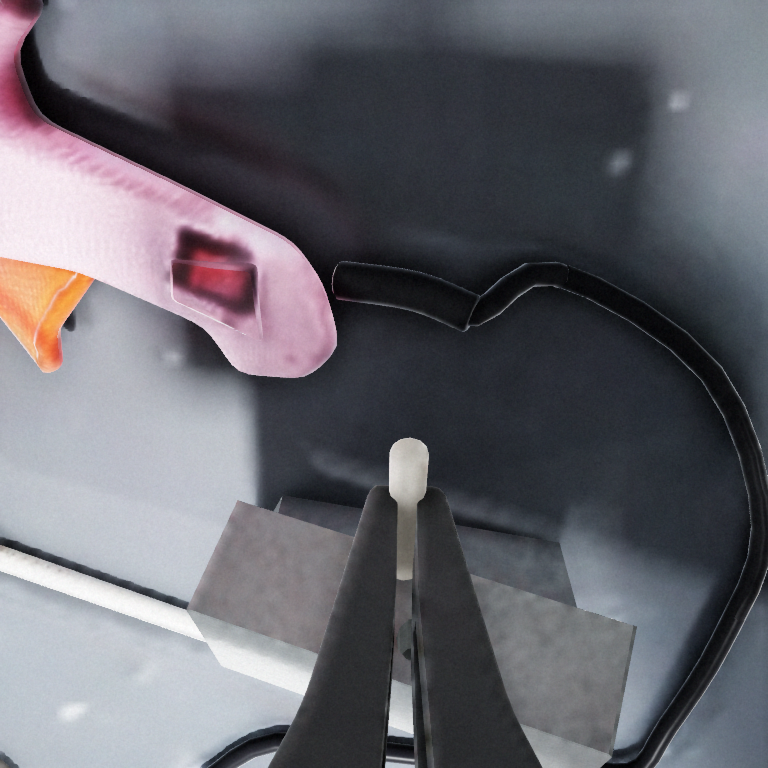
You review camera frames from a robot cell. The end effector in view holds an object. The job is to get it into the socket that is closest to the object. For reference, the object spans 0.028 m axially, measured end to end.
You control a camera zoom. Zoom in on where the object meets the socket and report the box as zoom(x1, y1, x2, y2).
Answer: zoom(200, 410, 550, 760)
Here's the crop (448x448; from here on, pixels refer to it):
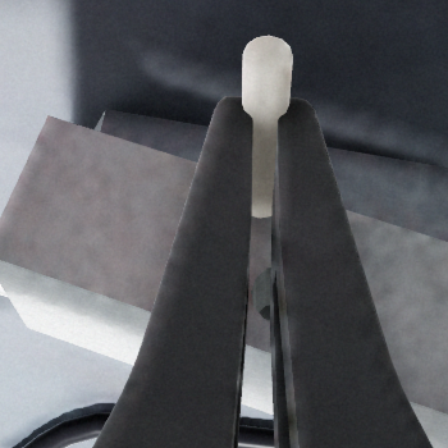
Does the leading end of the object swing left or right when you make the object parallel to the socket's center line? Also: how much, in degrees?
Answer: Right, 1°
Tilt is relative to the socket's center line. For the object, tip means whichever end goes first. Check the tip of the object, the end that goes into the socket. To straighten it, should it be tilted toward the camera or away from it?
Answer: Away from it
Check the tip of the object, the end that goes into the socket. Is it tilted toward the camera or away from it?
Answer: Toward the camera
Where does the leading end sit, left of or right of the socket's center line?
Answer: Left
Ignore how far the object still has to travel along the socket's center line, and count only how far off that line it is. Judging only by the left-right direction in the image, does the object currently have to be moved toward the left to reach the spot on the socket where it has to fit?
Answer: No
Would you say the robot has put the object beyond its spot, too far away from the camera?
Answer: Yes
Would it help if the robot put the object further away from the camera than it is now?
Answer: No
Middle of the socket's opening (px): [280, 294]
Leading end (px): [260, 201]
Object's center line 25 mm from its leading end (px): [267, 71]
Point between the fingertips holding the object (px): [263, 122]
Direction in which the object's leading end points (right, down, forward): [-0.01, 0.64, 0.77]
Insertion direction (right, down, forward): [0.01, 0.53, 0.85]
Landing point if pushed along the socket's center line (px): [260, 265]
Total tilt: 8°
